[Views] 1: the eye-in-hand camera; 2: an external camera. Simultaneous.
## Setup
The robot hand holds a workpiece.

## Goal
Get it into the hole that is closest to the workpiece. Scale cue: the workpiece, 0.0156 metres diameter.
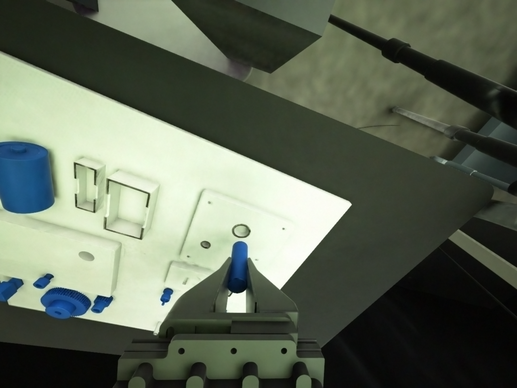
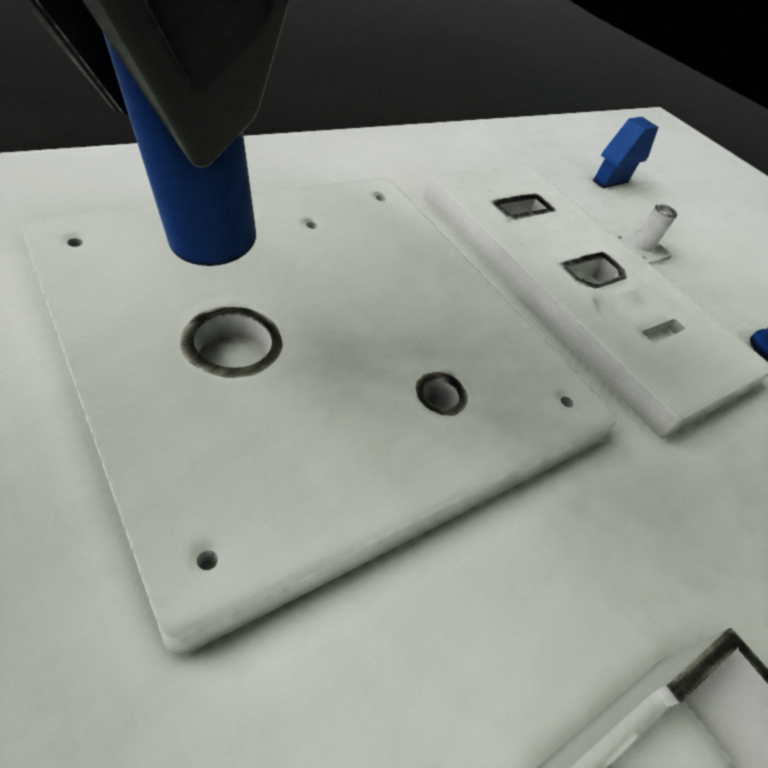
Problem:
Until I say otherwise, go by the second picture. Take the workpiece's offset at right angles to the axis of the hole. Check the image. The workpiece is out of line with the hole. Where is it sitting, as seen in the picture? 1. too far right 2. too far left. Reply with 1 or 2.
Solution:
2
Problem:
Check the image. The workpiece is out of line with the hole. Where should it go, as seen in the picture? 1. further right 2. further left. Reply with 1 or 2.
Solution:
1
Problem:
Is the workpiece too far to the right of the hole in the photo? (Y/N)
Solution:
N
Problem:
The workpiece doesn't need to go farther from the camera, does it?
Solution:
Yes, it does.
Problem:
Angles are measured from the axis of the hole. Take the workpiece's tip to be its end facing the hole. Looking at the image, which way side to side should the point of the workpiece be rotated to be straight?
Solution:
Left
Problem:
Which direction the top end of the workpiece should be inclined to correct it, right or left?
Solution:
It should be inclined to the right.
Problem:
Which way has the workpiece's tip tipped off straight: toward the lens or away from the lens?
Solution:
Away from the lens, by 6°.
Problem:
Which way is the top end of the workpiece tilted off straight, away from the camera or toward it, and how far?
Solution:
Toward the camera, 6 degrees
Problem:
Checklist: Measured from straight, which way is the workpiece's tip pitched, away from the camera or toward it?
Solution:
The tip is pitched 6° away from the camera.
